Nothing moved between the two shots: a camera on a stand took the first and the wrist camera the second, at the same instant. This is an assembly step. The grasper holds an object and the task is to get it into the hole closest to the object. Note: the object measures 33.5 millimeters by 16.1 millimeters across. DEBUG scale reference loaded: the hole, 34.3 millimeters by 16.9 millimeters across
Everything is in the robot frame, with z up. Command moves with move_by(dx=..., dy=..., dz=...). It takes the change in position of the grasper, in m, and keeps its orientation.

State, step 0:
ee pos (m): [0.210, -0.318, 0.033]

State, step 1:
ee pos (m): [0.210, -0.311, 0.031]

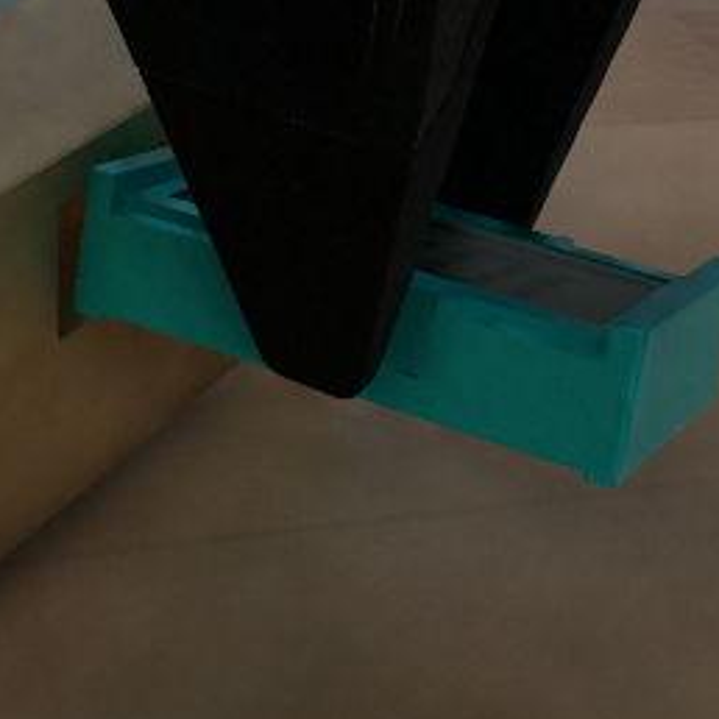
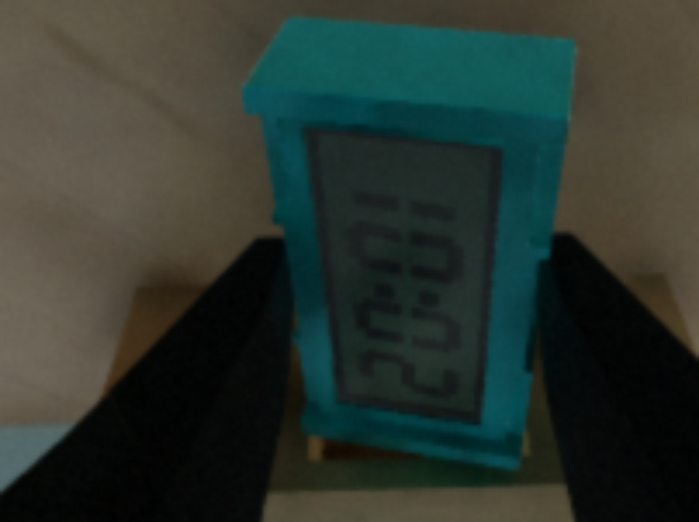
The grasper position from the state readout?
[0.210, -0.311, 0.031]
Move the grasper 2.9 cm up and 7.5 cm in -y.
move_by(dx=0.000, dy=-0.075, dz=0.029)
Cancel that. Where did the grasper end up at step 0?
[0.210, -0.318, 0.033]
